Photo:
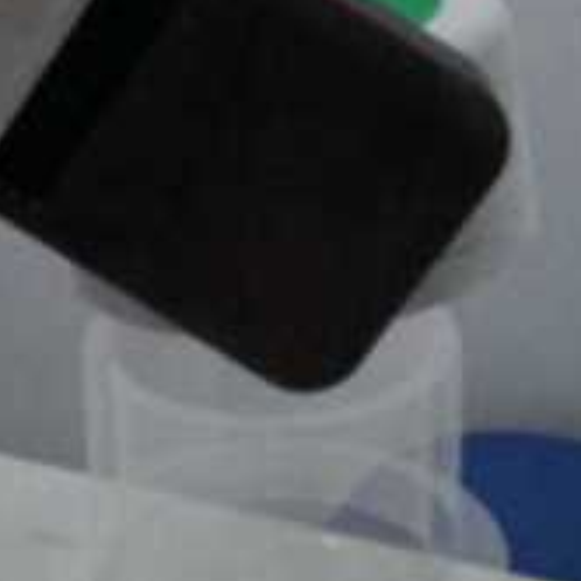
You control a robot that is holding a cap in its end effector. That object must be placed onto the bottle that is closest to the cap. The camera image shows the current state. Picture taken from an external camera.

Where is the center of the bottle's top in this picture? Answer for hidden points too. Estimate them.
[272, 335]

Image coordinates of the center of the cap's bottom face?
[299, 239]

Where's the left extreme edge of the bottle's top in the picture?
[81, 337]

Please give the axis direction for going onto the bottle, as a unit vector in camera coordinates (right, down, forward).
[0.03, 0.94, 0.33]

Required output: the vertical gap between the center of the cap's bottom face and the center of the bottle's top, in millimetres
4.2 mm

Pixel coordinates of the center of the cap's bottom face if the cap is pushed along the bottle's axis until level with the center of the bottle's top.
[300, 294]

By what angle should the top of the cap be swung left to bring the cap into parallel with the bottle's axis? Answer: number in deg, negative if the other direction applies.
-5.5

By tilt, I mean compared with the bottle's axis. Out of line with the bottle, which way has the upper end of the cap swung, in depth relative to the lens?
Away from the lens

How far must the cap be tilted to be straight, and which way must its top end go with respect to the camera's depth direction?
2.3 degrees, top end toward the camera

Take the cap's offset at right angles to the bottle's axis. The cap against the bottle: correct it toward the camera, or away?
toward the camera

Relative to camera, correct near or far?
Near
